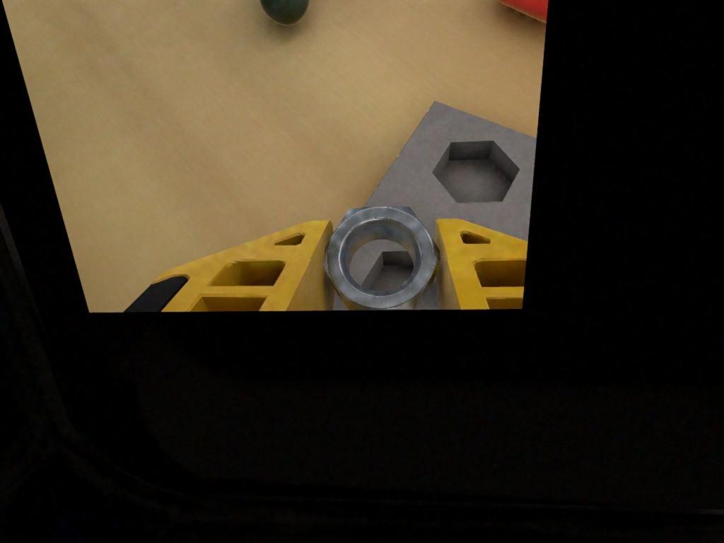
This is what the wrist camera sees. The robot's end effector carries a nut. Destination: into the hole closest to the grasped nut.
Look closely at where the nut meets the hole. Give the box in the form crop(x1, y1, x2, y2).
crop(230, 220, 490, 480)
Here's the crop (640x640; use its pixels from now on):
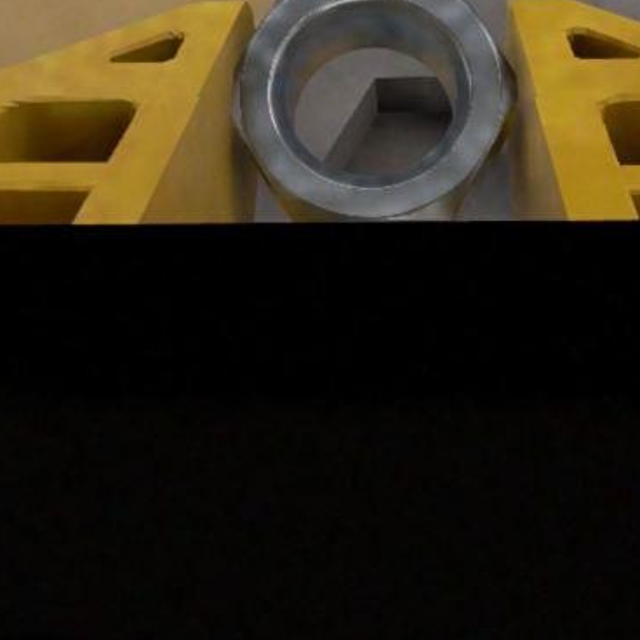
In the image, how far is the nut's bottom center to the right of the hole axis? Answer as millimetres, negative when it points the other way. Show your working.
Bottom at (374, 128), hole at (436, 166)
Gap along the axis ≈ 29.2 mm
Pushed straight in, it lands at (384, 241)
Its miss has a component of 54.5 px to the left
Scale that way ≈ 8.8 px/mm
Offset = 54.5 / 8.8 = 6.2 mm
Answer: -6.2
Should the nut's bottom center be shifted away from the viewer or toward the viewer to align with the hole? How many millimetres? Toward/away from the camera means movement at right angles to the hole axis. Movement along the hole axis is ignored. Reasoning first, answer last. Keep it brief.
Bottom at (374, 128), hole at (436, 166)
Gap along the axis ≈ 29.2 mm
Pushed straight in, it lands at (384, 241)
Its miss has a component of 73.7 px toward the viewer
Scale that way ≈ 8.14 px/mm
Offset = 73.7 / 8.14 = 9.1 mm
Answer: Away, 9.1 mm
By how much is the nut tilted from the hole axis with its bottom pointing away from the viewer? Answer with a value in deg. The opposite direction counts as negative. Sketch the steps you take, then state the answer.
Bottom at (374, 128)
10 mm back along its center line: (370, 94)
If it were straight, that would be at (369, 76)
The difference has a component of 17.7 px toward the viewer
At about 10.59 px/mm, that's 17.7 / 10.59 = 1.7 mm
Its rear end leans asin(1.7 / 10) = 10° that way, so its bottom points away from the viewer
Answer: 10
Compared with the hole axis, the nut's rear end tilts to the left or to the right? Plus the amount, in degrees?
0°
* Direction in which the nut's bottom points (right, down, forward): [0.07, 0.28, 0.96]
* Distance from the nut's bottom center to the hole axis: 11.0 mm
